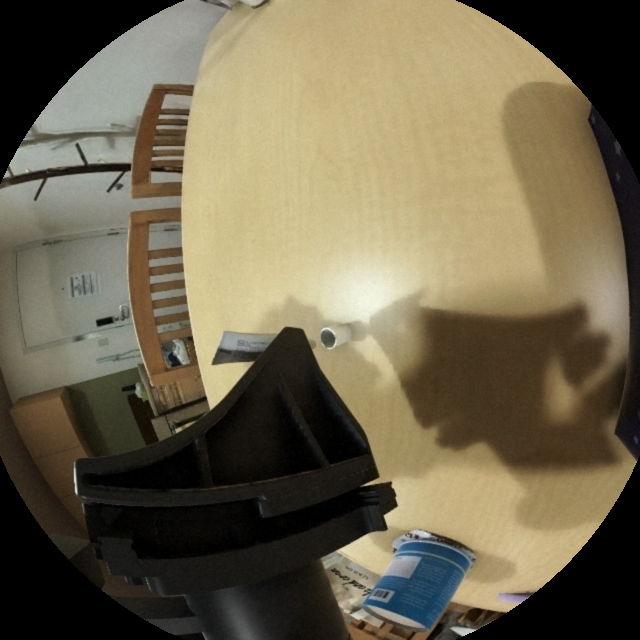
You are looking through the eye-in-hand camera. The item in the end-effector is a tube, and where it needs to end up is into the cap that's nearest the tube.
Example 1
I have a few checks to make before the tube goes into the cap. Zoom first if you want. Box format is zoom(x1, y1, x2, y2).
zoom(270, 290, 370, 390)
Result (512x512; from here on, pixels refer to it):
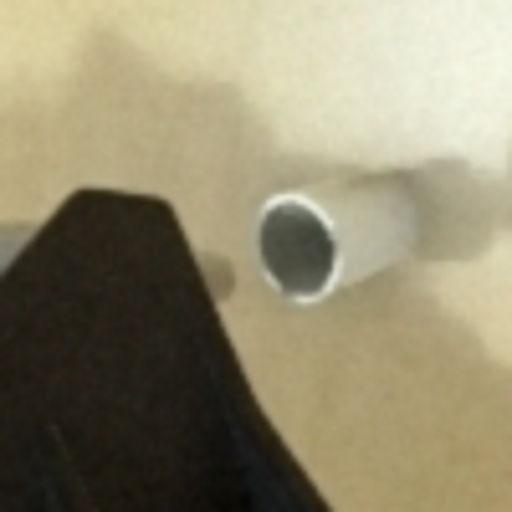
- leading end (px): (219, 278)
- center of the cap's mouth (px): (296, 248)
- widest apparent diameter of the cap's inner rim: 97 px
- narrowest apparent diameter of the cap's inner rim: 70 px
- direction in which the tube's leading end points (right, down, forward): [0.69, 0.02, 0.72]
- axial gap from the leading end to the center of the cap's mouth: 14.4 mm
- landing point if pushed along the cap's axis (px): (294, 250)
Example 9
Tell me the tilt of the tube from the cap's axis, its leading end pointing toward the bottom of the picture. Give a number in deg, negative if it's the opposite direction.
11
